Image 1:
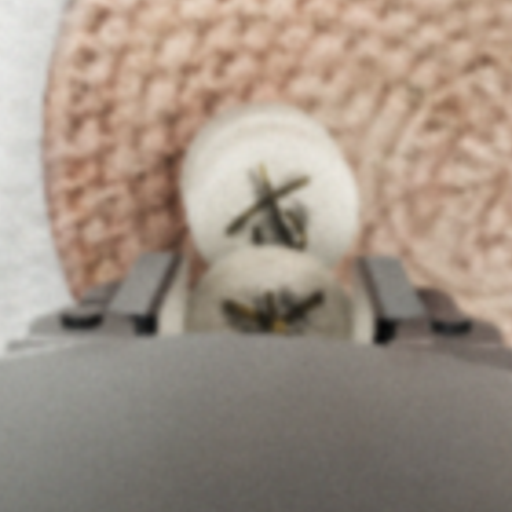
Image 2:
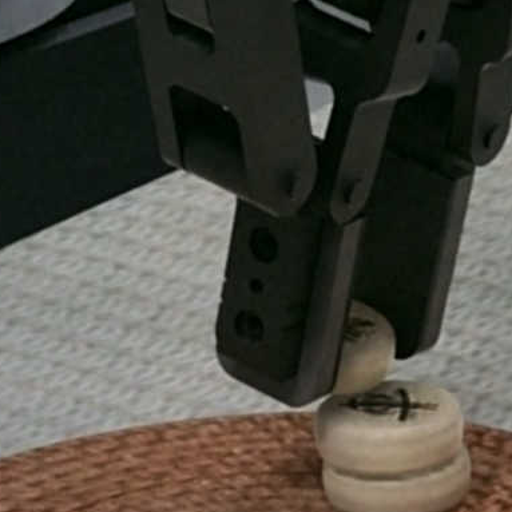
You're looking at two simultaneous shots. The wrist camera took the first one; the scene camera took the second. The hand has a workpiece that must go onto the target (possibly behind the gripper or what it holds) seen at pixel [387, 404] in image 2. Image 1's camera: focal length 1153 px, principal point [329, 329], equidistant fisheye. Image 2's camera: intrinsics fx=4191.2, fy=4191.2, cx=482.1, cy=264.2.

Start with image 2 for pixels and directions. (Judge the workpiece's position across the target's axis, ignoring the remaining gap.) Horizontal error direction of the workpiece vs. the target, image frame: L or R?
L
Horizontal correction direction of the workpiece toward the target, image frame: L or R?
R
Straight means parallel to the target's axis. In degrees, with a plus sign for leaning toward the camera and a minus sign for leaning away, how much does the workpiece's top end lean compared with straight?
+5°
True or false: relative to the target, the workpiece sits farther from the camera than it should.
True
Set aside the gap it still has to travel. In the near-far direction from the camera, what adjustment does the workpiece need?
Move it nearer the camera.
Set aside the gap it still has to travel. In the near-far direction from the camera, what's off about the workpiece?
It's too far from the camera.
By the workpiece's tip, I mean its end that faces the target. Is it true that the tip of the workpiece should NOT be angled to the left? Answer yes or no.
yes
